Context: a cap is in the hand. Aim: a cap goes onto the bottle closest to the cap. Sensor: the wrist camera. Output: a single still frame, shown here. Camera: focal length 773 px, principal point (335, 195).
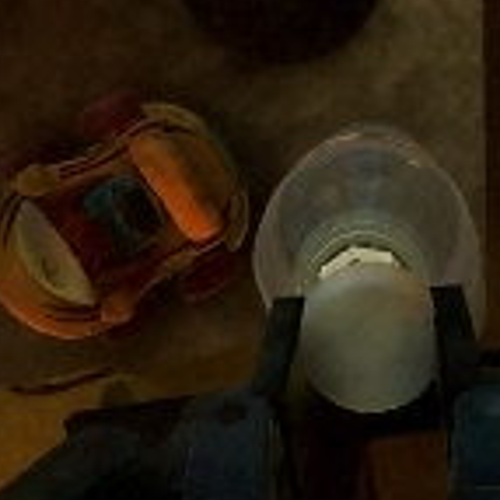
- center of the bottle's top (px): (363, 302)
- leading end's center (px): (370, 326)
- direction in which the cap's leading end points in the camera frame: [0.05, -0.23, 0.97]
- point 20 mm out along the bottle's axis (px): (361, 330)
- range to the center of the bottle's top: 17.4 cm
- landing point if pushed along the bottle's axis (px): (371, 304)
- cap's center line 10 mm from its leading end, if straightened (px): (370, 342)
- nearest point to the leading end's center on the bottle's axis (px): (362, 324)
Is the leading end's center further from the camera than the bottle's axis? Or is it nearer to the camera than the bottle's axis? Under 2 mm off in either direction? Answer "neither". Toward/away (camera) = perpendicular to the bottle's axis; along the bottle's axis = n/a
neither
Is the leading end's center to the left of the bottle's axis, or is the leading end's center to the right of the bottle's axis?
right
